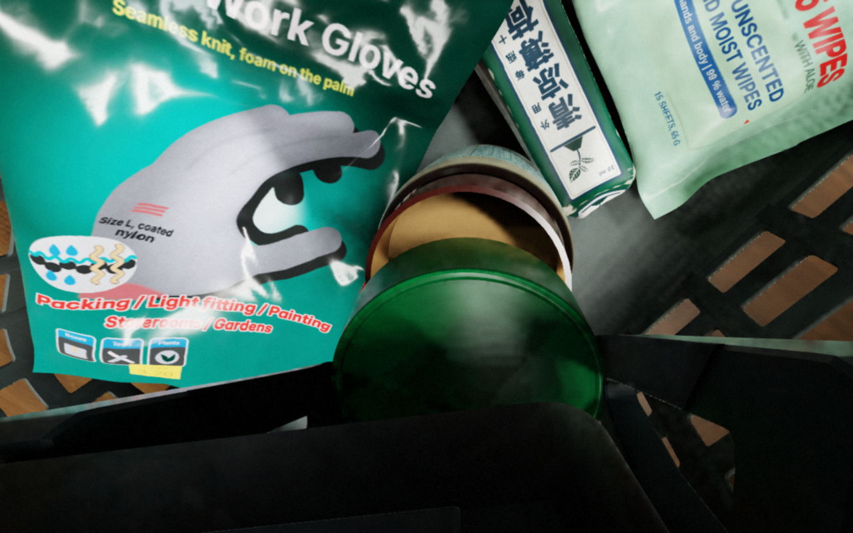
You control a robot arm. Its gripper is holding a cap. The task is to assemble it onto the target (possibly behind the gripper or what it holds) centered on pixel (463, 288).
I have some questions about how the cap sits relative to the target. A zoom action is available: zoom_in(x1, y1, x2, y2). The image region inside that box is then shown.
zoom_in(210, 103, 640, 533)
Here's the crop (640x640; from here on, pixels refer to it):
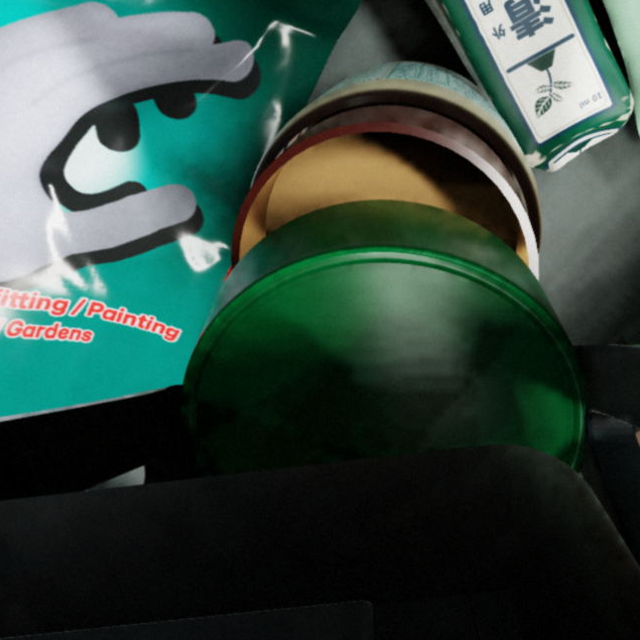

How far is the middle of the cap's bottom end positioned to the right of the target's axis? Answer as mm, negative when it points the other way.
+3.6

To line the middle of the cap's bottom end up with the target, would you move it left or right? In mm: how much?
Left, 3.6 mm

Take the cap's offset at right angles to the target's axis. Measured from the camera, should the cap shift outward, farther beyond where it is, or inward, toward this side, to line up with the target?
Inward

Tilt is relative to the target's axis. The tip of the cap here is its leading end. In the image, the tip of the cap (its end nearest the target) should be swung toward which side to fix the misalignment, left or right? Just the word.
right

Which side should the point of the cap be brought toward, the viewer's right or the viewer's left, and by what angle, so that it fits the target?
The viewer's right, 7°
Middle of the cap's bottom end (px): [378, 364]
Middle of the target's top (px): [377, 275]
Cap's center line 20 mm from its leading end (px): [380, 433]
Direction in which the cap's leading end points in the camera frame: [0.07, -0.38, 0.92]
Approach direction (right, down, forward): [0.18, -0.37, 0.91]
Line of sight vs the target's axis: 25°
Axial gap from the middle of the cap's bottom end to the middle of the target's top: 6.0 mm
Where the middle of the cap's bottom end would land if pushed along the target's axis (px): [381, 348]
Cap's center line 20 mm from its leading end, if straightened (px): [366, 431]
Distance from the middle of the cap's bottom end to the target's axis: 16.2 mm
